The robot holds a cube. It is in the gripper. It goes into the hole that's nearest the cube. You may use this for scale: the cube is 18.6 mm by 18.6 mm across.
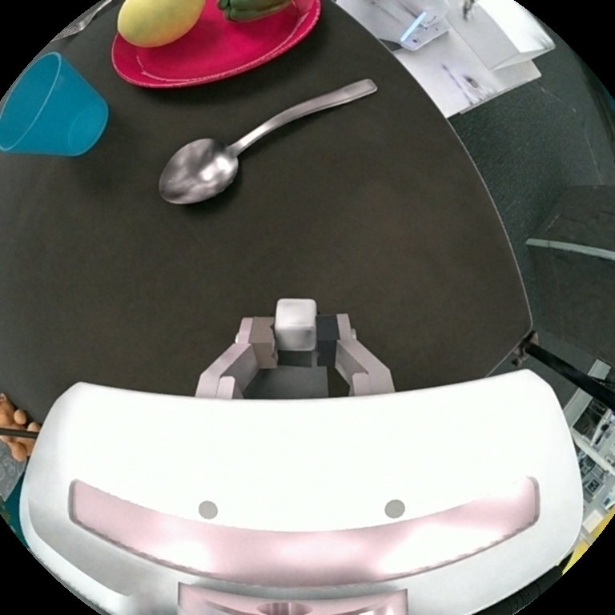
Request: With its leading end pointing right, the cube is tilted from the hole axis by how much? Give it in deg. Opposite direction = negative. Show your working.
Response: Leading end at (296, 337)
10 mm back along its center line: (296, 323)
If it were straight, that would be at (299, 324)
The difference has a component of 3.0 px left
At about 2.11 px/mm, that's 3.0 / 2.11 = 1.4 mm
Its back end leans asin(1.4 / 10) = 8° that way, so its leading end points right
Final answer: 8
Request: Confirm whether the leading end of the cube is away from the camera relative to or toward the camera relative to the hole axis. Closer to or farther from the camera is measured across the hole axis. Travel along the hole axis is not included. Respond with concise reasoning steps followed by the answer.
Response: Leading end at (296, 337), hole at (294, 347)
Gap along the axis ≈ 12.0 mm
Pushed straight in, it lands at (293, 349)
Its miss has a component of 2.5 px toward the camera
Scale that way ≈ 1.52 px/mm
Offset = 2.5 / 1.52 = 1.6 mm
Final answer: toward
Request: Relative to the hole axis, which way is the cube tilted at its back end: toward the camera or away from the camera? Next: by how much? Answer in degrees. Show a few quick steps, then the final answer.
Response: If it were straight, the cube would be seen about 37° from end-on
It's seen about 38° from end-on
Its back end leans 38 - 37 = 1° away from the camera, so its leading end points toward the camera
Final answer: away, 1°
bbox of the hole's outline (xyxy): [270, 328, 316, 368]
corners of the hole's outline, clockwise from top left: (273, 328), (314, 332), (316, 368), (270, 364)
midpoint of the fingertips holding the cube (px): (296, 325)
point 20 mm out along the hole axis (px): (299, 324)
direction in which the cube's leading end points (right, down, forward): [-0.04, 0.71, 0.71]
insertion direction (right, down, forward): [-0.18, 0.67, 0.72]
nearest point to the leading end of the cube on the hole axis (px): (297, 334)
